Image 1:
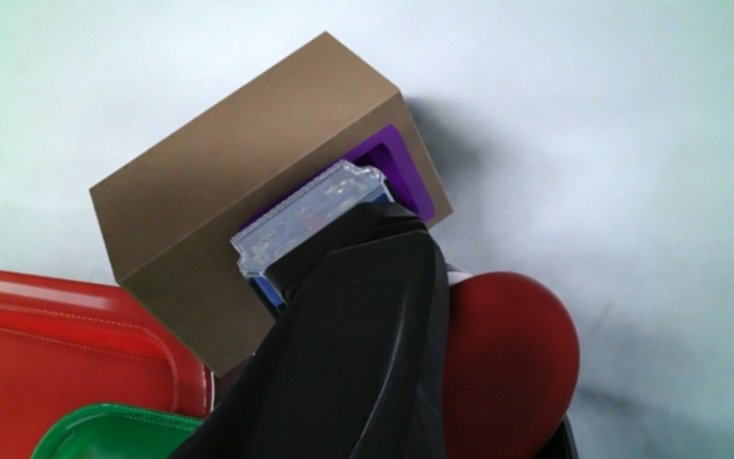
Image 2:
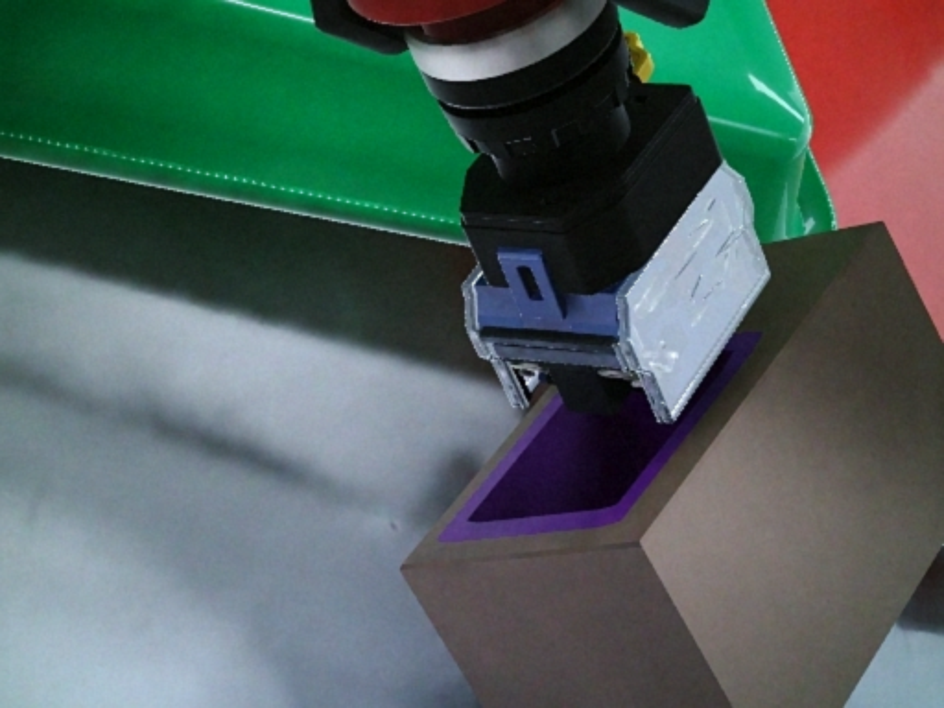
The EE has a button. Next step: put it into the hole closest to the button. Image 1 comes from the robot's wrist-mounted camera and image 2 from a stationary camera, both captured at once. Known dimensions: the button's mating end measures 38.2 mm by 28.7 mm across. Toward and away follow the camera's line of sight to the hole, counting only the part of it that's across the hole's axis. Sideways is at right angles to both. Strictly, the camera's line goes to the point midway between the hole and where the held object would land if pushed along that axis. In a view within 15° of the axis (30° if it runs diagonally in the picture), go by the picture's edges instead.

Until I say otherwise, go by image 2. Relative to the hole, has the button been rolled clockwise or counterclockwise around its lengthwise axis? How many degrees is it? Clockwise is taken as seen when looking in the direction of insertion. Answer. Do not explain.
Clockwise, 2°
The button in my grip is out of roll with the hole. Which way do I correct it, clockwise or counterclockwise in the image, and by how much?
Counterclockwise, by 2°.
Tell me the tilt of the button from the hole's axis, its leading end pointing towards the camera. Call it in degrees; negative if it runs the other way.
-13
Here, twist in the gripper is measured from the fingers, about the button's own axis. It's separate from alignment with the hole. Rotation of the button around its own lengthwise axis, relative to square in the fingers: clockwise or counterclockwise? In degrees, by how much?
Clockwise, 7°
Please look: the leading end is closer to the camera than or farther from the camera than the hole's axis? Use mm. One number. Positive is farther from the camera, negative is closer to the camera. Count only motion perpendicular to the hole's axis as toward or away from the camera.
1.5
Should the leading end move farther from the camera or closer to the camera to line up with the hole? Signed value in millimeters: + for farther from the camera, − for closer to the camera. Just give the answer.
-1.5
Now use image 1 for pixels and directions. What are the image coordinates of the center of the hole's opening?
[343, 221]
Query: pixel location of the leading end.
[315, 242]
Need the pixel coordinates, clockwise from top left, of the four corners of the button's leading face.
[228, 239], [343, 158], [392, 244], [289, 322]
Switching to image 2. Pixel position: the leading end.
[642, 341]
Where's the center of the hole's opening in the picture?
[602, 435]
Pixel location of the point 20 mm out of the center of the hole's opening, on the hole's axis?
[540, 324]
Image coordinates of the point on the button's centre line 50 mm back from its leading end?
[526, 62]
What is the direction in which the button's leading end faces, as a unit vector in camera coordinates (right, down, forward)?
[0.35, 0.75, 0.55]
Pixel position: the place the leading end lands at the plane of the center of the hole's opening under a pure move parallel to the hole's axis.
[670, 393]
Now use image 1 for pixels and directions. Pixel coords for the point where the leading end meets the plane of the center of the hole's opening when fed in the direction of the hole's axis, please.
[301, 222]
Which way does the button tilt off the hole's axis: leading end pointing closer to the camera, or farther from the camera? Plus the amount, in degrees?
Farther, 12°
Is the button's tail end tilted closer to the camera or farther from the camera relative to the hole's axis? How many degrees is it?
Closer, 12°
